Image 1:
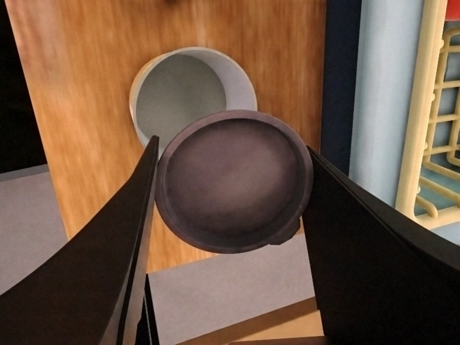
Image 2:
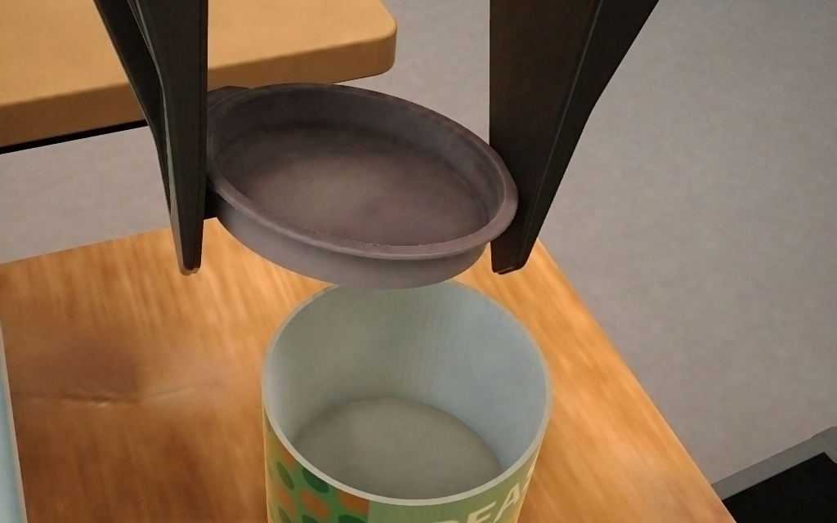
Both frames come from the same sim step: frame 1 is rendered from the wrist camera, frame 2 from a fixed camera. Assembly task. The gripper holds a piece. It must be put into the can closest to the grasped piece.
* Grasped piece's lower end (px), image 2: (351, 201)
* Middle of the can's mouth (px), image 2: (407, 377)
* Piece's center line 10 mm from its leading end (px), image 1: (236, 189)
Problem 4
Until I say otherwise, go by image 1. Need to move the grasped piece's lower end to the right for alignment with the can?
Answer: No
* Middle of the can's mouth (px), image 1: (198, 114)
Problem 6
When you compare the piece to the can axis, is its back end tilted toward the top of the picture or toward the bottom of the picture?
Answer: Down
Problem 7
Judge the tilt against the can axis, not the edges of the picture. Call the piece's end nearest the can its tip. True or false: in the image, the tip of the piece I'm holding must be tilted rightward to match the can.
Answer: False
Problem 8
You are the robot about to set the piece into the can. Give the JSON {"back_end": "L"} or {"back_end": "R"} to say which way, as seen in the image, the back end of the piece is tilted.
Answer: {"back_end": "L"}
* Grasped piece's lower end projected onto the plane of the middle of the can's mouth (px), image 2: (347, 303)
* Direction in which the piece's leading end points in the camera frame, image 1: [-0.13, -0.42, 0.90]
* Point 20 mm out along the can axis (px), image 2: (414, 316)
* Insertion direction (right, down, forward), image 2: [-0.08, 0.70, 0.71]
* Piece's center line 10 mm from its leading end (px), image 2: (360, 160)
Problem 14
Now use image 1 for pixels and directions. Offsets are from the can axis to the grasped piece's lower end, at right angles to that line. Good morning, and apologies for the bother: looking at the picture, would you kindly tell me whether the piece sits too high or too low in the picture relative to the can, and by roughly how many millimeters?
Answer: Too low, by 24.2 mm
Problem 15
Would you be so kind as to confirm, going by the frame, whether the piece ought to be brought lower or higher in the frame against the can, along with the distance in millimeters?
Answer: Higher, 24.2 mm
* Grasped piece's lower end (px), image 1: (232, 178)
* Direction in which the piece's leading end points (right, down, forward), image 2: [-0.22, 0.80, 0.56]
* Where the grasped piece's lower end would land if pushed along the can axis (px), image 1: (212, 160)
